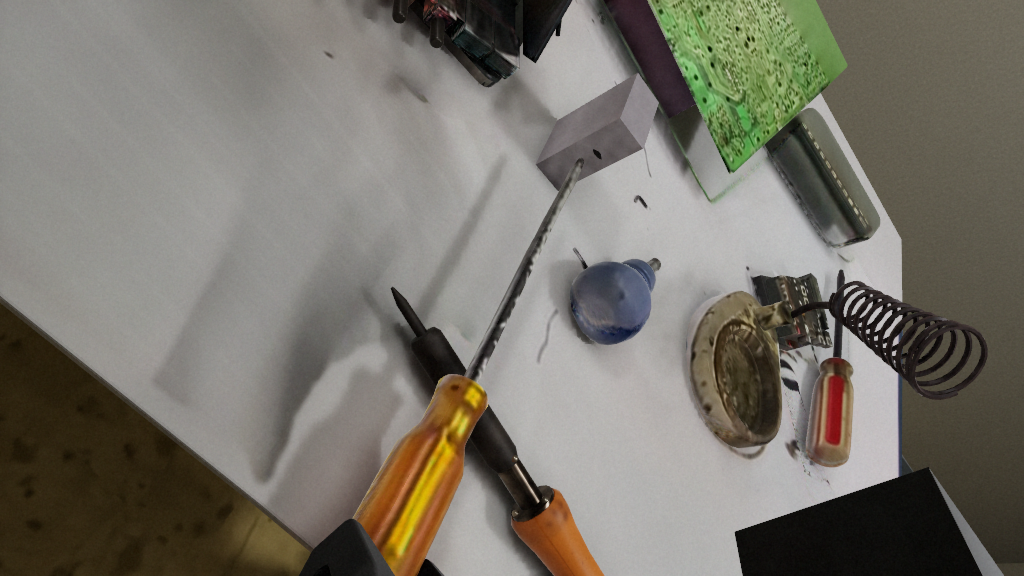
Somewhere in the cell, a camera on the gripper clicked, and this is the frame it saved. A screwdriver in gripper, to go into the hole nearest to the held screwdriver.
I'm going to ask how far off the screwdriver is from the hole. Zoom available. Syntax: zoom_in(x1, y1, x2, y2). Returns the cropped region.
zoom_in(530, 110, 630, 210)
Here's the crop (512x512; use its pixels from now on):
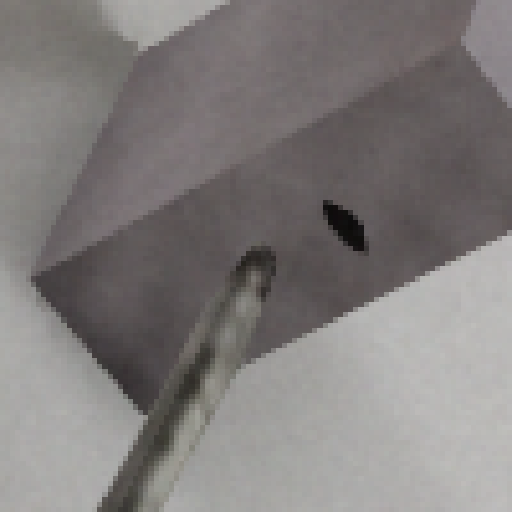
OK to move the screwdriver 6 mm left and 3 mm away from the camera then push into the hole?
No. That move goes the wrong way. Swing the screwdriver's tail end 3° right and 2° toward the camera, pivoting on its leading end. Shift the screwdriver 6 mm right and 3 mm away from the camera. Then push it straight in.
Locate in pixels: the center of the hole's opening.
(346,225)
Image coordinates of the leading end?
(267,251)
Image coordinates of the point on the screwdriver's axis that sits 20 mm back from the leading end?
(193,393)
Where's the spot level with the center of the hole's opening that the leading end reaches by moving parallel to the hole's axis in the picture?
(297,179)
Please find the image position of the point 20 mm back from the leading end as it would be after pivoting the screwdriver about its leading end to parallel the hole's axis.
(207,390)
